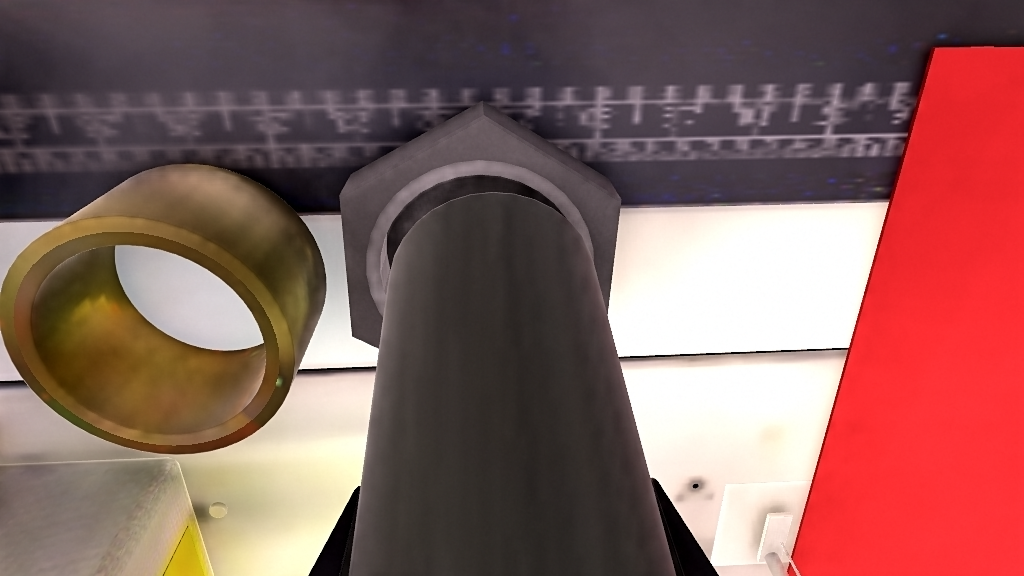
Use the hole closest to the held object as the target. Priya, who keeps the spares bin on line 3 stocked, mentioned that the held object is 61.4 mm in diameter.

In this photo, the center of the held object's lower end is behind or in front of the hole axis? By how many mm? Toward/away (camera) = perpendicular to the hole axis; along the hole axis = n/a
Behind, 0.7 mm
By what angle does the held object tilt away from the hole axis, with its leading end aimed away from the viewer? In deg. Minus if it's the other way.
-5
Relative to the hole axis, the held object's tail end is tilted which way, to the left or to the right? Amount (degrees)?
0°
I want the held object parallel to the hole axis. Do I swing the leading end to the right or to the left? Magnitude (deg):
0°
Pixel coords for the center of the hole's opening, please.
(481, 271)
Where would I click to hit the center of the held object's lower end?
(492, 283)
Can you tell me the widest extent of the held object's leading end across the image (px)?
201 px
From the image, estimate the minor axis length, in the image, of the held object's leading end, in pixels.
171 px
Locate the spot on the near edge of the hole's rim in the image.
(476, 174)
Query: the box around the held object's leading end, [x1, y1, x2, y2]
[391, 190, 592, 362]
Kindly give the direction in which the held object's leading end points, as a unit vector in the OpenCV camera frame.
[-0.06, -0.53, 0.85]
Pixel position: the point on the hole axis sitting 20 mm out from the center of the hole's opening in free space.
(482, 301)
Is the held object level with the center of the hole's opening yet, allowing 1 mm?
No
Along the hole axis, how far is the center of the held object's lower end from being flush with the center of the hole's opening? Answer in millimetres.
7.2 mm
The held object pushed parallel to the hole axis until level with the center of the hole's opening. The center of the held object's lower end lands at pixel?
(492, 273)
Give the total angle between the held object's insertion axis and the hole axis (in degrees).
5°
